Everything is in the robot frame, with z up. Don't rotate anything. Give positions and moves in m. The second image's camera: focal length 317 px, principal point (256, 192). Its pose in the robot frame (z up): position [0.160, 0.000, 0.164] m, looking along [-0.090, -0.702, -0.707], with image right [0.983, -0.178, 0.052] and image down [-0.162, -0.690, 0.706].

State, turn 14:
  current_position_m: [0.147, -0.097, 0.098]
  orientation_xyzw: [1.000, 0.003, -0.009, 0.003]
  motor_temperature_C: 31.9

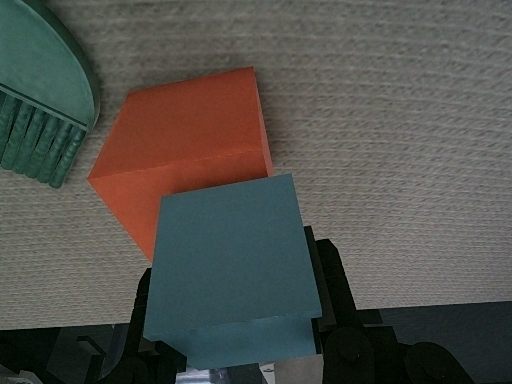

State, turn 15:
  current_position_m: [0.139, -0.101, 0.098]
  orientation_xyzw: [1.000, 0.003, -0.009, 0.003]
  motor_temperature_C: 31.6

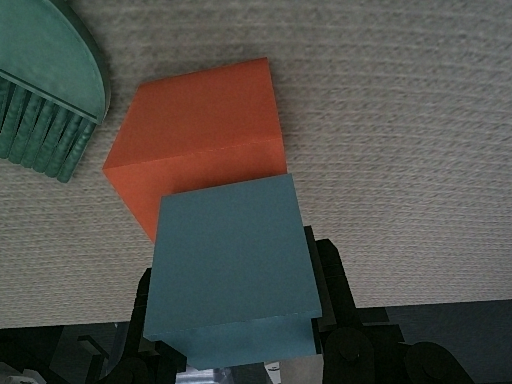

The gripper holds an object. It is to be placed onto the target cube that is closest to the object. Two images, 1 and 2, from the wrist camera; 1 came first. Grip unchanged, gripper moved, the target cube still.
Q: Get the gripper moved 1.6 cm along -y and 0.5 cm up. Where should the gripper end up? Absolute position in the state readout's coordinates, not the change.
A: [0.139, -0.117, 0.103]

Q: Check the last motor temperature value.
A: 31.6 C

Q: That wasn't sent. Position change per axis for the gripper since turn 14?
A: [-0.008, -0.004, 0.000]
